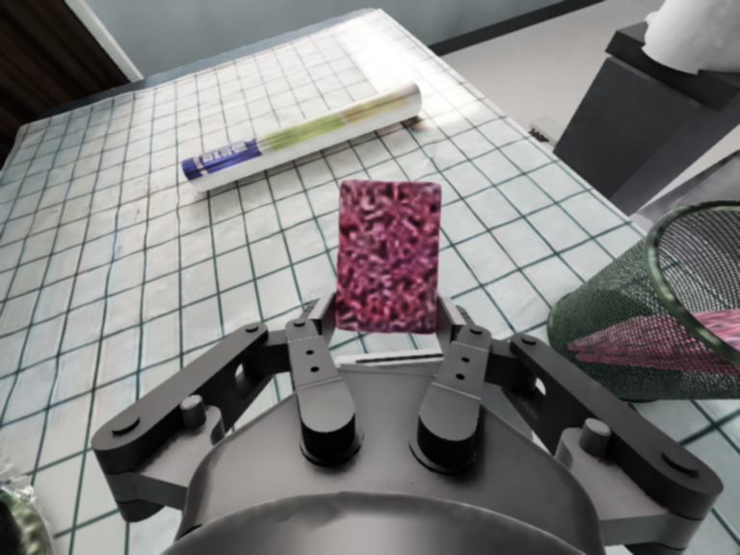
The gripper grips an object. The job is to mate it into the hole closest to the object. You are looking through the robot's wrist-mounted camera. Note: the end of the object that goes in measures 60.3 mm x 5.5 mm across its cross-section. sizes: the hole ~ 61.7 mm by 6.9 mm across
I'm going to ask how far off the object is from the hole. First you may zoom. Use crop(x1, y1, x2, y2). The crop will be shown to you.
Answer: crop(260, 140, 550, 430)
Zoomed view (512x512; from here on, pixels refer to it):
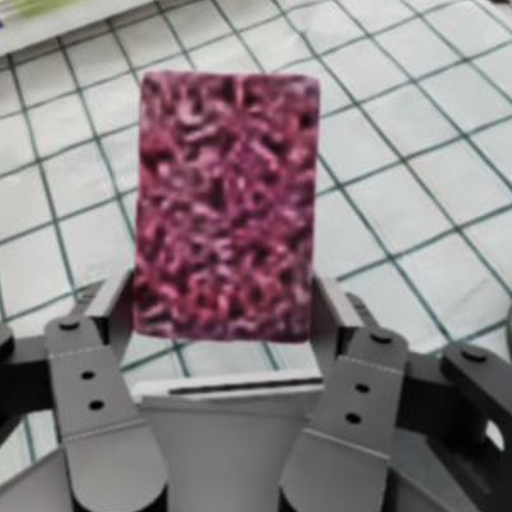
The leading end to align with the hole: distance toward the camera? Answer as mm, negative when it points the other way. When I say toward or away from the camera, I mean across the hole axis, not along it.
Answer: -2
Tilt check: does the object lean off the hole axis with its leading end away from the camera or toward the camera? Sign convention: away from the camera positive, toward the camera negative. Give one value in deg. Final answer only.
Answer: -1
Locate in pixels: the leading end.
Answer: (221, 341)
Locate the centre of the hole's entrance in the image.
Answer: (255, 385)
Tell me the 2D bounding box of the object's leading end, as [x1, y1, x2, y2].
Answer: [138, 336, 307, 345]
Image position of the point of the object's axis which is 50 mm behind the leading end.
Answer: (225, 193)
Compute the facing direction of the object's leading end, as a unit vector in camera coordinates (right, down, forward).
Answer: [-0.03, 1.00, 0.00]
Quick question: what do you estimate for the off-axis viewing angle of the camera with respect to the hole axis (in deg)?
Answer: 71 degrees
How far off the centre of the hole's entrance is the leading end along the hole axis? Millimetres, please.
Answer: 17 mm
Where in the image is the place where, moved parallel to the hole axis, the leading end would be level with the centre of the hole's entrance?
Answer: (226, 389)
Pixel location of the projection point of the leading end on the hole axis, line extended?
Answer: (250, 337)
